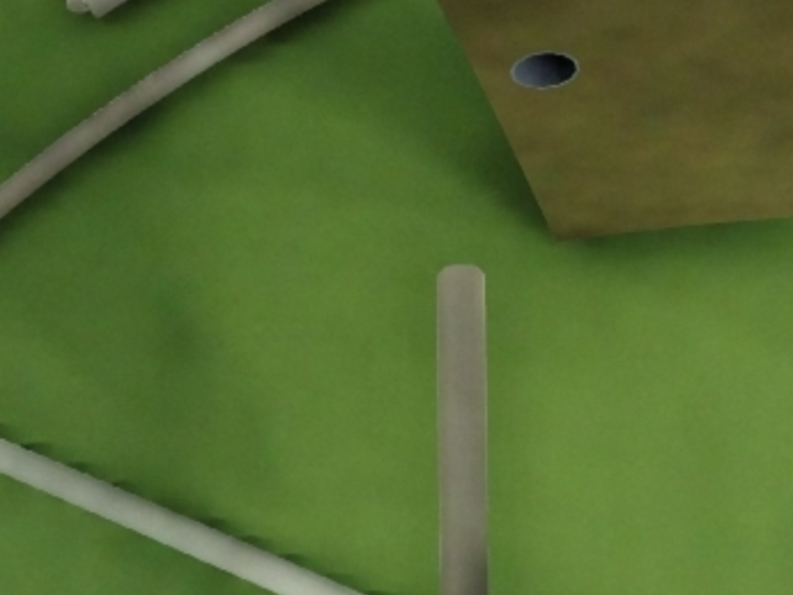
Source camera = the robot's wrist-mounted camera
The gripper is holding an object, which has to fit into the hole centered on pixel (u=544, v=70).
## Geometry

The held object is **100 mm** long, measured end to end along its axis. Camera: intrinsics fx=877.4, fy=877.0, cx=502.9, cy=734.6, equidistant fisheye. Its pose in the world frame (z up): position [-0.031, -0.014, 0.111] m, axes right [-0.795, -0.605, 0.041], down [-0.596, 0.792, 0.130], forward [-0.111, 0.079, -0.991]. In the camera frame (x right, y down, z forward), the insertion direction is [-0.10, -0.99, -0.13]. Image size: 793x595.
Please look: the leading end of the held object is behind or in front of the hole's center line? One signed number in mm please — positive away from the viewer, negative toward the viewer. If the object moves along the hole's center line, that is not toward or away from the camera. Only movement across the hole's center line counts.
4.0
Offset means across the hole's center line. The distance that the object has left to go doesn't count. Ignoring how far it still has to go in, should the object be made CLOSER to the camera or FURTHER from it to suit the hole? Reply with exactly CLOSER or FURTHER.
CLOSER
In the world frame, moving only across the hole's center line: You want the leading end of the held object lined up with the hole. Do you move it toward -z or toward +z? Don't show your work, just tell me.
+z
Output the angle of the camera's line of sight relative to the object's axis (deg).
71
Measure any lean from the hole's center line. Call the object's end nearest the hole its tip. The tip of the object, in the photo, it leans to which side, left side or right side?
right
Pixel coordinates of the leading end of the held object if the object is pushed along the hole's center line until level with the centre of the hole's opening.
[444, 104]
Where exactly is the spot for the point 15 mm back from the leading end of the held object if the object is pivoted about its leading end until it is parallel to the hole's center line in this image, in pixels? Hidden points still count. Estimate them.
[476, 428]
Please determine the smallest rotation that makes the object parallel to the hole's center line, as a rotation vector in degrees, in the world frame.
[3, 2, 5]
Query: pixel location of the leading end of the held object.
[461, 270]
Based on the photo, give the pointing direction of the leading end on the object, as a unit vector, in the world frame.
[0.62, -0.78, 0.06]
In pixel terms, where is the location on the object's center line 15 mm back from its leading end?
[462, 431]
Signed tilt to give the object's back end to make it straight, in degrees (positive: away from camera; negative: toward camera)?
-3°
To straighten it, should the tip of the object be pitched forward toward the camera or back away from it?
The tip should be pitched back away from the camera.
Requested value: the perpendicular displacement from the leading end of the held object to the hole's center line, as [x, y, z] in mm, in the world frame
[-6.7, -6.2, 4.9]
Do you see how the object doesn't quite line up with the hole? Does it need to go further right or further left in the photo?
It needs to go further right.
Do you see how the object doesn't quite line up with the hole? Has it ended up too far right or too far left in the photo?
It's ended up too far left.
